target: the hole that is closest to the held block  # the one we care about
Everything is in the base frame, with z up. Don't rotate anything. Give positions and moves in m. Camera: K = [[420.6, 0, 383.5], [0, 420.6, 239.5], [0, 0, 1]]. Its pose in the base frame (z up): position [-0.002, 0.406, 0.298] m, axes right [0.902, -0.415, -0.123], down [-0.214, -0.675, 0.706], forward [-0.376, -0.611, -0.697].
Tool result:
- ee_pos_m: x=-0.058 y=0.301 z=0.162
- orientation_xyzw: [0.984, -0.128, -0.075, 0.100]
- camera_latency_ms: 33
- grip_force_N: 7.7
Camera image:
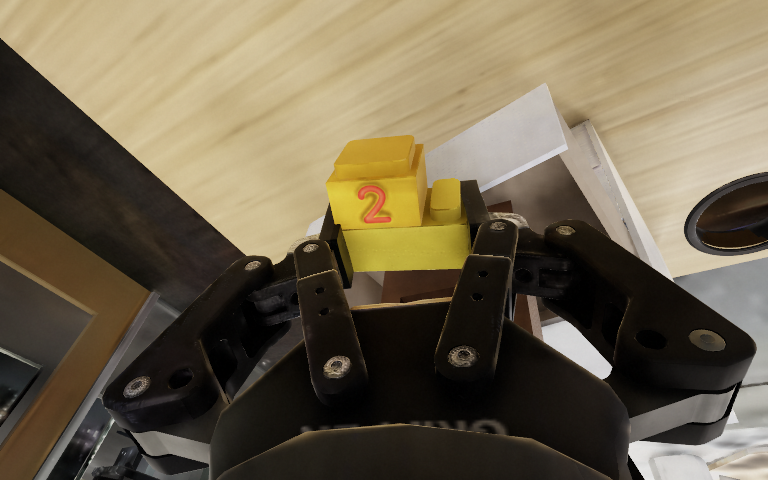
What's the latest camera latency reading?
33 ms
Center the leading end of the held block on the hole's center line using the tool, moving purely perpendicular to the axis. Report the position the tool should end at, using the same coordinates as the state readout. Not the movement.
x=-0.057 y=0.301 z=0.167
